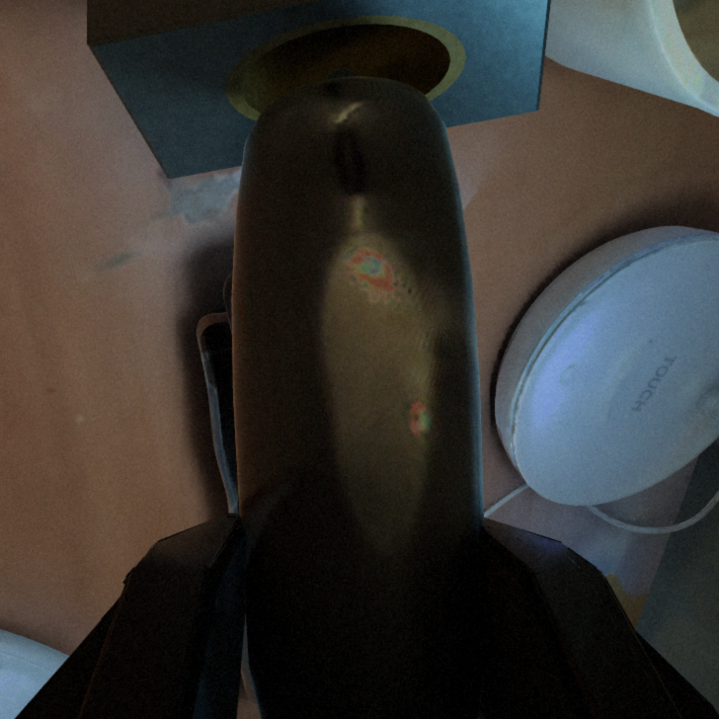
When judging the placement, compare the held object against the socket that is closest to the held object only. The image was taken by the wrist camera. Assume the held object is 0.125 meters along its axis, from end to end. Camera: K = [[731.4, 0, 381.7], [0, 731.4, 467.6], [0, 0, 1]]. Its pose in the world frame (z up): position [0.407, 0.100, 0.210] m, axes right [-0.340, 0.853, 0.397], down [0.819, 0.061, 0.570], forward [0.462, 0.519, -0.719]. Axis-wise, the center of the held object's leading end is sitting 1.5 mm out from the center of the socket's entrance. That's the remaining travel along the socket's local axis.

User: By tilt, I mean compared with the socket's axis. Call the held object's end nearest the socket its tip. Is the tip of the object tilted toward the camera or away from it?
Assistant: away
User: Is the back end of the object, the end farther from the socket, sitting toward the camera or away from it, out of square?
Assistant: Toward the camera
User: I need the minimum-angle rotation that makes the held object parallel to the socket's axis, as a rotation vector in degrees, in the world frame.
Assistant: [-6, 5, 4]
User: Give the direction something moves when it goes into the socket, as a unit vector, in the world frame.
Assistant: [-0.60, 0.00, -0.80]
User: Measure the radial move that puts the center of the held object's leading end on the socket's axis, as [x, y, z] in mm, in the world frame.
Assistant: [-0.3, 0.6, 0.2]
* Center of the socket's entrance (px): [345, 77]
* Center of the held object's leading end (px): [342, 84]
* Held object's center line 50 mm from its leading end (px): [351, 302]
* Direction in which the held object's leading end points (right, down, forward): [-0.05, -0.90, 0.44]
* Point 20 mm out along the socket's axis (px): [357, 167]
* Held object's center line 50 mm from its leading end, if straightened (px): [373, 327]
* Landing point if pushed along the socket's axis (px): [341, 77]
